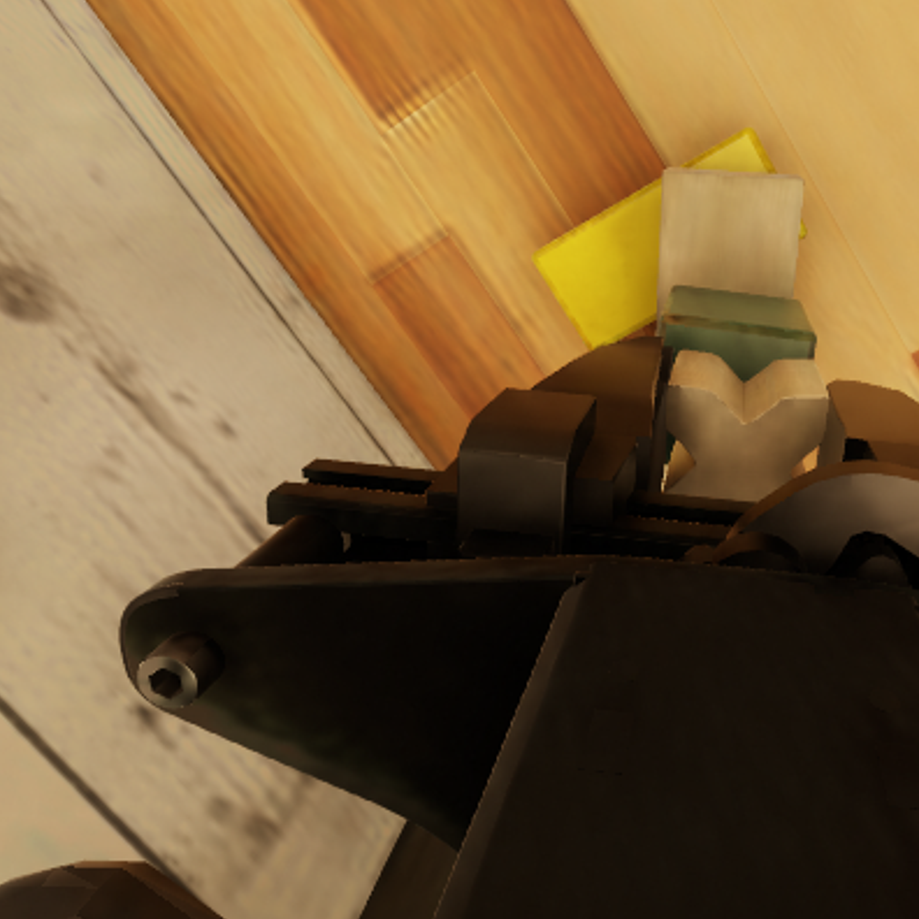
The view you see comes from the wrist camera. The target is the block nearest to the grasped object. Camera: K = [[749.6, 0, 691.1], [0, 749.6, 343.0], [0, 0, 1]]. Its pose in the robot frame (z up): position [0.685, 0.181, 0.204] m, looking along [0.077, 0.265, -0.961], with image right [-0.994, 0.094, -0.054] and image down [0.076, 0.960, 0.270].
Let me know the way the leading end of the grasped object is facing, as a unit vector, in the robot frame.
[0.00, 0.07, -1.00]

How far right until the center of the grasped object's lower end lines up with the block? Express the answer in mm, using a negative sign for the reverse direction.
-2.2

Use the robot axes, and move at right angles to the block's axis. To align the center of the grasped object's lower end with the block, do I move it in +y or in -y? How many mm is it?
-y, 2.4 mm

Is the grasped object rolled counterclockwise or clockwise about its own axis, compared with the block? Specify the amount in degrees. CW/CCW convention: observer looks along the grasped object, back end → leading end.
counterclockwise, 2°

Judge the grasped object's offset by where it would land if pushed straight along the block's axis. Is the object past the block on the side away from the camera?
Yes

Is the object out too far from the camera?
Yes

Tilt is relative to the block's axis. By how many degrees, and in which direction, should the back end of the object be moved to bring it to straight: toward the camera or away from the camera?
4°, away from the camera

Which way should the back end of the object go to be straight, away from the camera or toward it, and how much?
Away from the camera, 4 degrees.

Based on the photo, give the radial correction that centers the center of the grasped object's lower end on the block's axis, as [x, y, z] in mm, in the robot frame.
[2.0, -2.4, 0.0]
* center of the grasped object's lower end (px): [740, 419]
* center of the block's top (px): [728, 401]
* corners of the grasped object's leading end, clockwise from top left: [678, 346], [815, 359], [800, 489], [668, 476]
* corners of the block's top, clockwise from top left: [659, 313], [819, 334], [793, 484], [643, 465]
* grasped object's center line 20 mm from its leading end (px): [740, 458]
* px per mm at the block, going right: 5.4
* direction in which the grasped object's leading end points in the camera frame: [0.06, -0.21, 0.98]
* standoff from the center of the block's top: 3.2 mm
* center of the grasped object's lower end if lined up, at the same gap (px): [728, 407]
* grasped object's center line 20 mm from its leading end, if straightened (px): [741, 466]
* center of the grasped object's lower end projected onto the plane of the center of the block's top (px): [740, 412]
